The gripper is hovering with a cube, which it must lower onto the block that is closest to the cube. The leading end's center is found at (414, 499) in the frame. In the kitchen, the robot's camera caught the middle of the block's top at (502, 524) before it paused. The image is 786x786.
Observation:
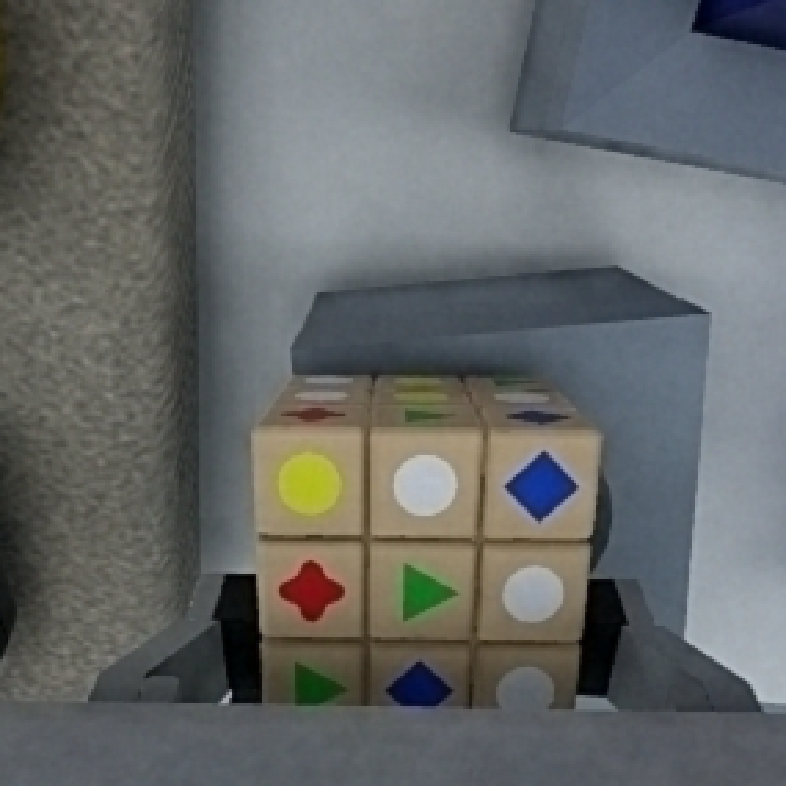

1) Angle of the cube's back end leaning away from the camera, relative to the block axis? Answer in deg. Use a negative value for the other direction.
-5
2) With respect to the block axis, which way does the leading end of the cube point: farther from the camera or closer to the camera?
Farther
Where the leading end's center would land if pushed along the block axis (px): (414, 492)
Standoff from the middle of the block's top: 0.4 cm
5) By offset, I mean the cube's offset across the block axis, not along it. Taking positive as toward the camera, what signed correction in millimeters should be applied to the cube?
-13 mm
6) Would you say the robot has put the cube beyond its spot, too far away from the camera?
No
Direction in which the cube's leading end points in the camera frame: [0.02, -0.36, 0.93]
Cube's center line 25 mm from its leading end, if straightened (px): (418, 543)
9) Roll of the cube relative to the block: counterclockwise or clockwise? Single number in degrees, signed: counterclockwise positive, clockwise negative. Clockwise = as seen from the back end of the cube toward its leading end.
-5
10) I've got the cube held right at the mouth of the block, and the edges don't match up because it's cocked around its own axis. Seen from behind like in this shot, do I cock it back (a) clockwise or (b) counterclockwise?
b
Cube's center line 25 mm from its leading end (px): (417, 533)
